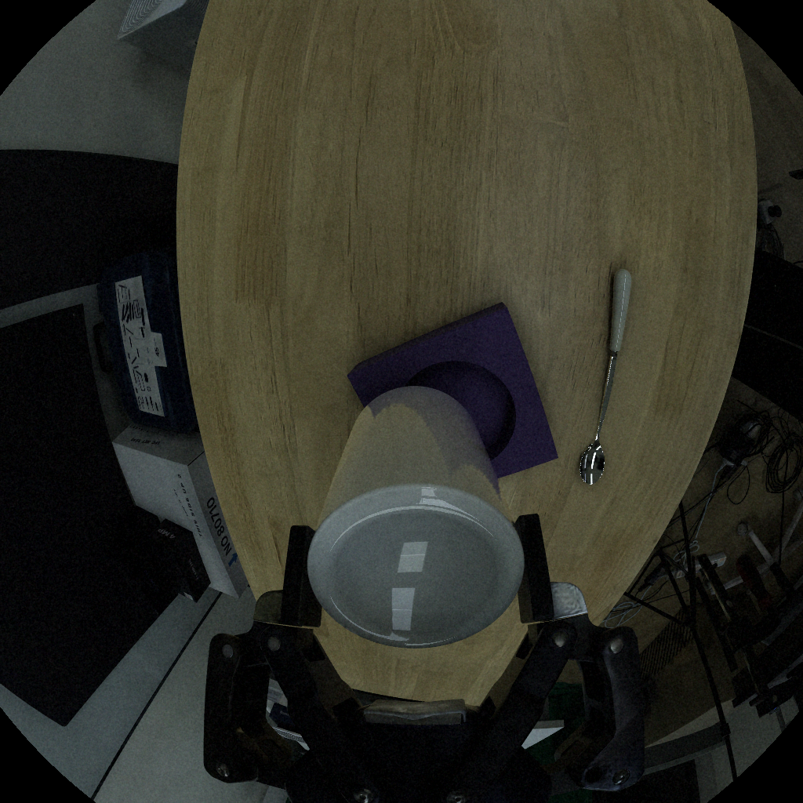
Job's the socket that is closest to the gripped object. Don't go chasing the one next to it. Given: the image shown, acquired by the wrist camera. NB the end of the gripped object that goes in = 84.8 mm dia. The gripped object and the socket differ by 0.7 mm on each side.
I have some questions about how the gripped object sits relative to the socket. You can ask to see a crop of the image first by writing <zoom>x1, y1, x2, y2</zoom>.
<zoom>270, 280, 730, 740</zoom>
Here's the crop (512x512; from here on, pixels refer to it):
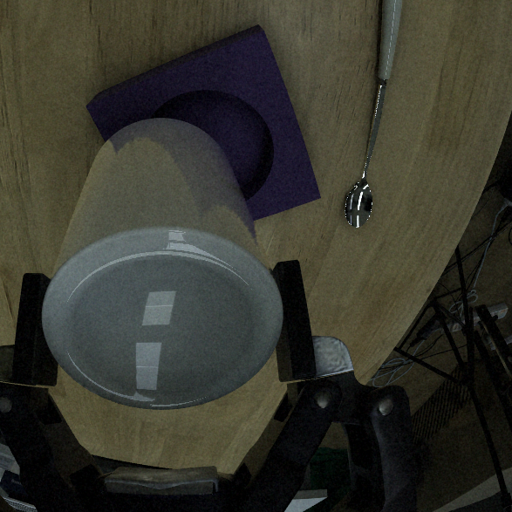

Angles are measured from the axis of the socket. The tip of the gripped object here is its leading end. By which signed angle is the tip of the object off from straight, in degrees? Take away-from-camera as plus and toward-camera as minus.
+14°

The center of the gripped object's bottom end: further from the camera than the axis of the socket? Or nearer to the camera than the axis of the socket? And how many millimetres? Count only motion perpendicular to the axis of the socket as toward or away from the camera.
Further, 11.3 mm
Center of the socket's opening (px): (206, 155)
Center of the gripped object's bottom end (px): (161, 190)
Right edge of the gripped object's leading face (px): (232, 199)
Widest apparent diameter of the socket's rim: 134 px
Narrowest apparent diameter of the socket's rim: 121 px
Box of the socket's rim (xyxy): [140, 90, 273, 211]
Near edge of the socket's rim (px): (218, 90)
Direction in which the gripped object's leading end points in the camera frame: [0.03, -0.19, 0.98]
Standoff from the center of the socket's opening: 31.5 mm
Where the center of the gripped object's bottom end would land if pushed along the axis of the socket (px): (167, 165)
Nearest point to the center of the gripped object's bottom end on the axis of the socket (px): (204, 180)
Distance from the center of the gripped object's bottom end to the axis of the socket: 26.0 mm
